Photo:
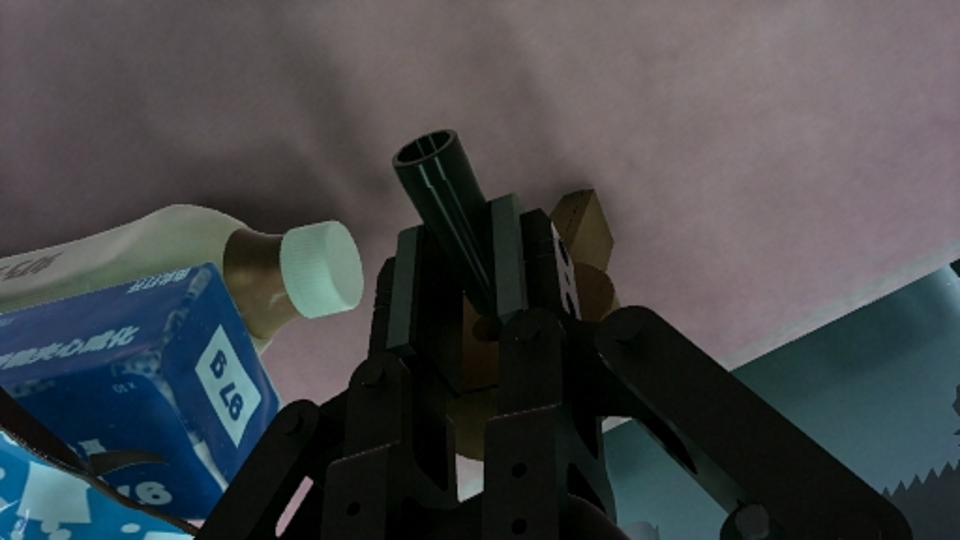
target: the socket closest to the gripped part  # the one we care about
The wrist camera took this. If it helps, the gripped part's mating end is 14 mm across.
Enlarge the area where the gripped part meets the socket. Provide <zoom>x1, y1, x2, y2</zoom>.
<zoom>300, 60, 740, 500</zoom>
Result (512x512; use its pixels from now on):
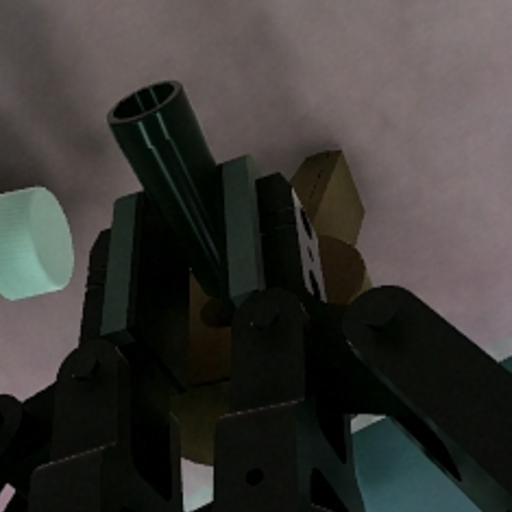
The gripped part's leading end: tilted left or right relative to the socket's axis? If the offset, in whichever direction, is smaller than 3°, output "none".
none
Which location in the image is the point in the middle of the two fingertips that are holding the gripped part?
(201, 230)
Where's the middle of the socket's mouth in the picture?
(239, 302)
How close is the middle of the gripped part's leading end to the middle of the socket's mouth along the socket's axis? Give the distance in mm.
13 mm
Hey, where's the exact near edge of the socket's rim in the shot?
(247, 320)
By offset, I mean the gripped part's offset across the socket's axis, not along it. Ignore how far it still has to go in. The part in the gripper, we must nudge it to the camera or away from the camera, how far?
Away from the camera, 14 mm.
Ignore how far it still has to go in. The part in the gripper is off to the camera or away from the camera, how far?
To the camera, 14 mm.
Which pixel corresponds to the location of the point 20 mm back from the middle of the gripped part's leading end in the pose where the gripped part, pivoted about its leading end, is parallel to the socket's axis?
(193, 197)
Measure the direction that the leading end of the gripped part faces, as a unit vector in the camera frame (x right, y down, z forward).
[0.39, 0.79, 0.48]
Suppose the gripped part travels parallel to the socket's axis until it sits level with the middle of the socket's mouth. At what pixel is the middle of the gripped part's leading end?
(252, 327)
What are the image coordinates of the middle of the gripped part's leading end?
(230, 279)
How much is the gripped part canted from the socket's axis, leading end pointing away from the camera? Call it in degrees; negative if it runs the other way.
6
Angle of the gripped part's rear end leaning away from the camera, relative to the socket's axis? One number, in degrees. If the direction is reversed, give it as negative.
-6
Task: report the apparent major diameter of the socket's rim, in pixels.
86
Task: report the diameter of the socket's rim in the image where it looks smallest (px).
39
